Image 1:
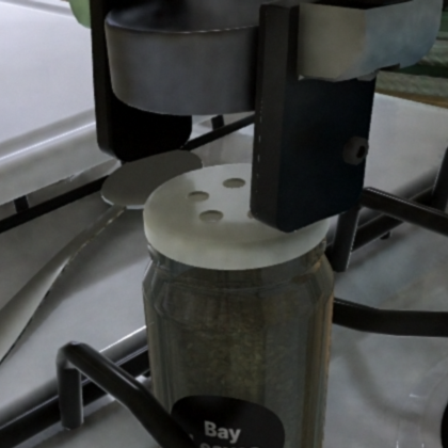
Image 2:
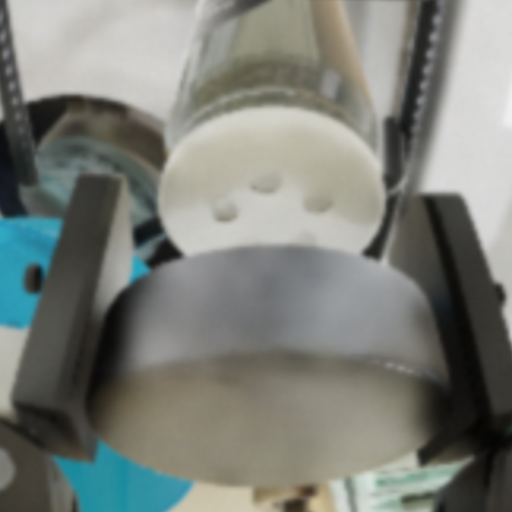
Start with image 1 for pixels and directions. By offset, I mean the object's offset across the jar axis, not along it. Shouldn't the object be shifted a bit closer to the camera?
No
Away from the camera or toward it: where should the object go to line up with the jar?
Away from it
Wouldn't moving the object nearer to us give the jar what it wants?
No
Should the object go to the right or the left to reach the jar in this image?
The right
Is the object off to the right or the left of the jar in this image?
The left
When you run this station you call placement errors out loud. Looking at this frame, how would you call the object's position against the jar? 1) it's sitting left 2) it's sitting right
1
